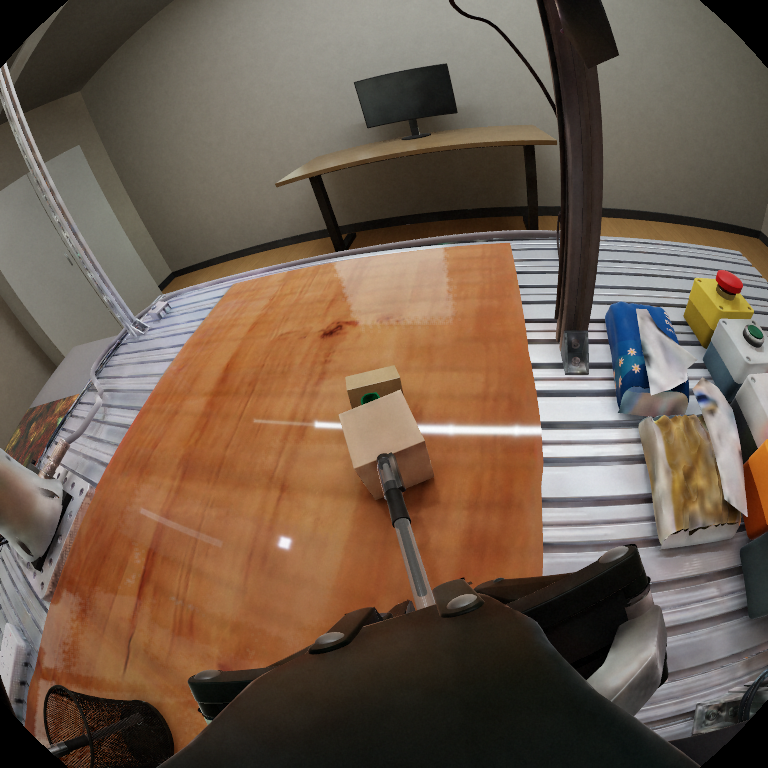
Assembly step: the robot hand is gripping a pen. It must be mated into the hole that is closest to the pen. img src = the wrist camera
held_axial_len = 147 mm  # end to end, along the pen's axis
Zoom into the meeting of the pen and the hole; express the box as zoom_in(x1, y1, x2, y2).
zoom_in(300, 360, 470, 530)
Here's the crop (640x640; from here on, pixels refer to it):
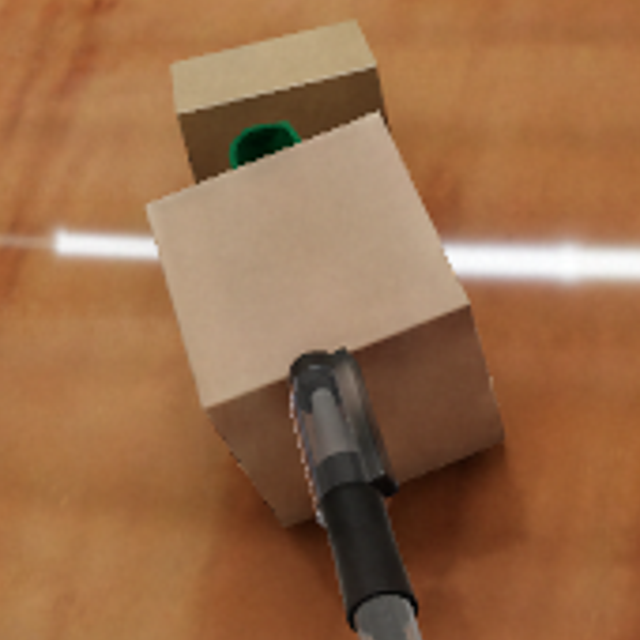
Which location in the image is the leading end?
(319, 368)
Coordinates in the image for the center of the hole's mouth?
(265, 150)
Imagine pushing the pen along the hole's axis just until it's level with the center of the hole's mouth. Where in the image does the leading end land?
(265, 150)
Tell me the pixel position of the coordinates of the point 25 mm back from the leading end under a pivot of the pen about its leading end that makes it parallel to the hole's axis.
(340, 448)
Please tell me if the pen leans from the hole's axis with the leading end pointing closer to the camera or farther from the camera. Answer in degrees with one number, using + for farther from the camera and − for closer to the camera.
0
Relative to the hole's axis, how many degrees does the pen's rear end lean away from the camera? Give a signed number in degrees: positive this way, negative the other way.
0
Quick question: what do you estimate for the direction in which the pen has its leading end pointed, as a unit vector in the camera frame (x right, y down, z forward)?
[-0.16, -0.41, 0.90]
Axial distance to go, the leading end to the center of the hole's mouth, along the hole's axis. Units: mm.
96.6 mm
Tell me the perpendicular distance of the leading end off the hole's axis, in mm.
0.1
